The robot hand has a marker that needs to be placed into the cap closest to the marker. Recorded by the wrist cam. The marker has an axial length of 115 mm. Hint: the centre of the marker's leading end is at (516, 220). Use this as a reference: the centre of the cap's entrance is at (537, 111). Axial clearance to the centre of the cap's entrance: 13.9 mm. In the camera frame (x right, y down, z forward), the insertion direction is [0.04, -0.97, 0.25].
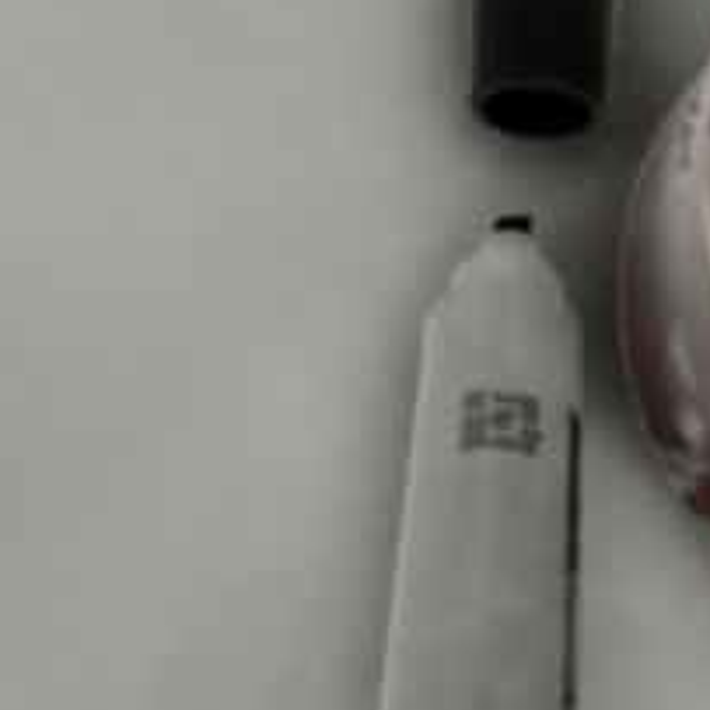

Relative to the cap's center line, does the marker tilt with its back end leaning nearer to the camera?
Yes
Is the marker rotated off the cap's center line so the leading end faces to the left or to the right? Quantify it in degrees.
0 degrees
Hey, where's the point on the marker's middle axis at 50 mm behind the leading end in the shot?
(495, 562)
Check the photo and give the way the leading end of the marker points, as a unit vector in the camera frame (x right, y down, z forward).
[-0.02, -0.73, 0.68]
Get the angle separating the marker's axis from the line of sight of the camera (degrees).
39 degrees
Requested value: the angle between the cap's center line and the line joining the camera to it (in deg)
63 degrees
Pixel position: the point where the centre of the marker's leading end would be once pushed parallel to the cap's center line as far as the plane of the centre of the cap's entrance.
(522, 111)
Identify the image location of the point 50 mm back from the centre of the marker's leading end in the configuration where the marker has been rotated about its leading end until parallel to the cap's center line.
(489, 654)
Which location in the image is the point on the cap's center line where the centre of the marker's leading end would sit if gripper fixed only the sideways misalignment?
(531, 220)
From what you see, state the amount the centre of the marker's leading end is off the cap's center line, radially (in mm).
1.7 mm
